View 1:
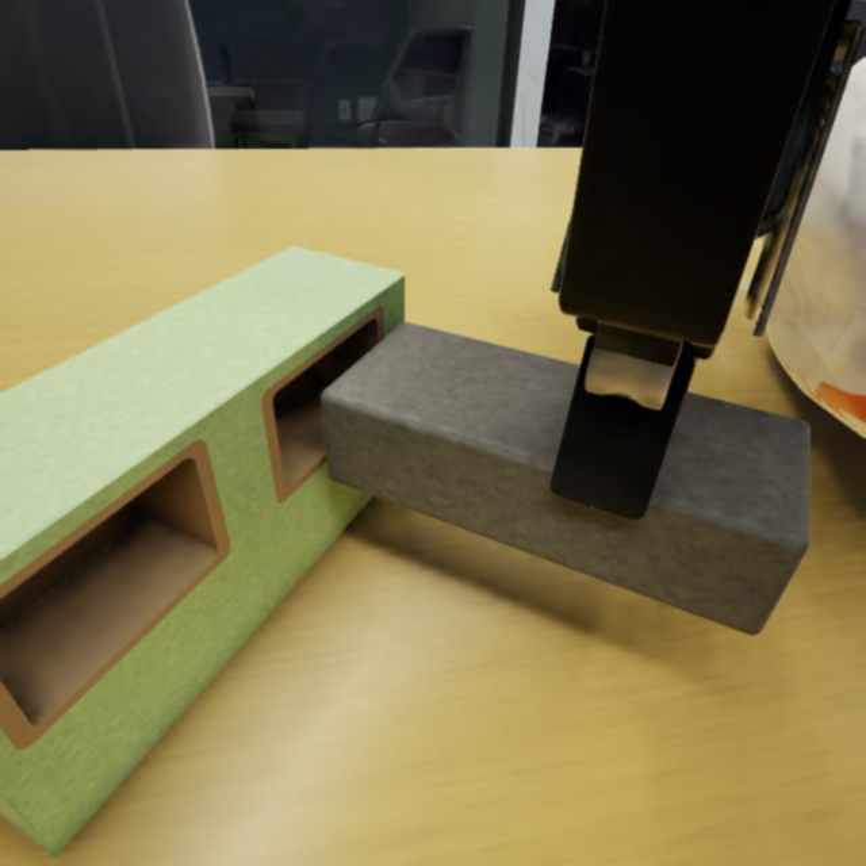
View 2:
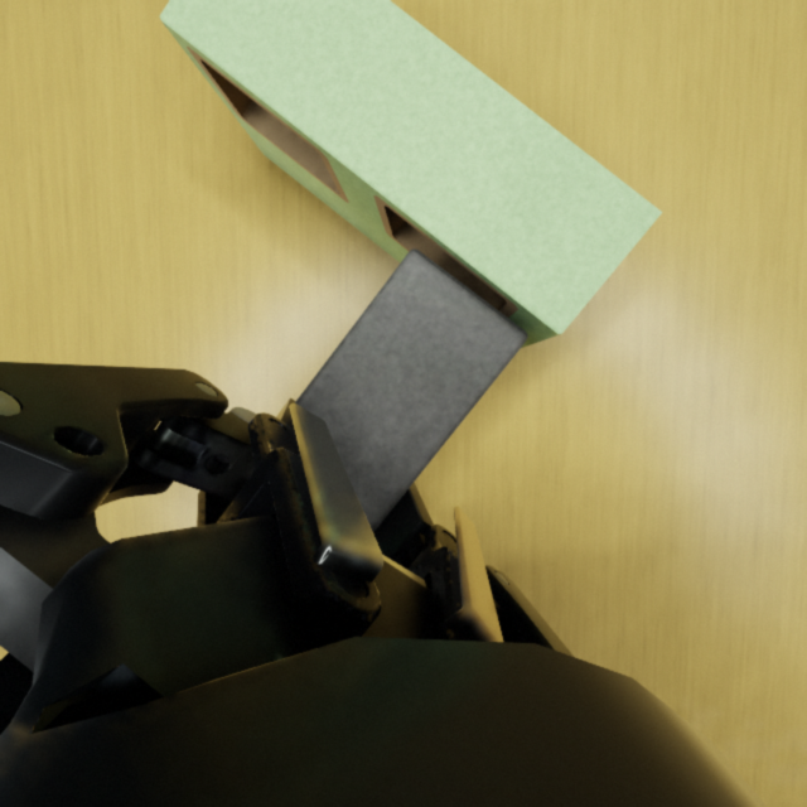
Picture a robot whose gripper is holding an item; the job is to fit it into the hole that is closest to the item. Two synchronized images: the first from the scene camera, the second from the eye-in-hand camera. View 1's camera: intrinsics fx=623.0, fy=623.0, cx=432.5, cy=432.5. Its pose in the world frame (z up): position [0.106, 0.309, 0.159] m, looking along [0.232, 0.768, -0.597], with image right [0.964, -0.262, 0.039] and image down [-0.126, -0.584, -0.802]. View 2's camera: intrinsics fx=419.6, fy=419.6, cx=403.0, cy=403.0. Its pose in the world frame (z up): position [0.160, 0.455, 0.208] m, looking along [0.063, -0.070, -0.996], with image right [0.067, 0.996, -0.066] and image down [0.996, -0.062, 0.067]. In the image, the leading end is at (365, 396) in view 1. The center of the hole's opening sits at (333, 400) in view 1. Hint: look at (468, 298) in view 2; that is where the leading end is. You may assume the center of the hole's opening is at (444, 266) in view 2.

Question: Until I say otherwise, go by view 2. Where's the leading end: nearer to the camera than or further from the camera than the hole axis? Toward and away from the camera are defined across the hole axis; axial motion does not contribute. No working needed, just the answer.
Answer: further
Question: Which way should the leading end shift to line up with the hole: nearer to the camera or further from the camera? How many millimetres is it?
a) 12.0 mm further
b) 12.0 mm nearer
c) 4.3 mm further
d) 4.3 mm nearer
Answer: d
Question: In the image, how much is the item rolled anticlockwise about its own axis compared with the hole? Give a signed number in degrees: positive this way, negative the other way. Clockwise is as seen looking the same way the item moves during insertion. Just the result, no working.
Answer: 0
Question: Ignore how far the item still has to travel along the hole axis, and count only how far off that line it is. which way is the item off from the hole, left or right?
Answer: right
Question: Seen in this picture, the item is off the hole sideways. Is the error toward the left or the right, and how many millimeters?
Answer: Toward the right, 13.9 mm
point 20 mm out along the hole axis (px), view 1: (392, 420)
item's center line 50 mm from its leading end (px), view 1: (516, 442)
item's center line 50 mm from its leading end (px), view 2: (386, 405)
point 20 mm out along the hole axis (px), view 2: (409, 311)
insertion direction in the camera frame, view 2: [0.62, -0.78, -0.09]
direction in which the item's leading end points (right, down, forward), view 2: [0.61, -0.79, -0.08]
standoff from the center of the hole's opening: 2.5 mm
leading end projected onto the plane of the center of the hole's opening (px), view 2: (472, 293)
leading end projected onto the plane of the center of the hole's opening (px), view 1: (359, 394)
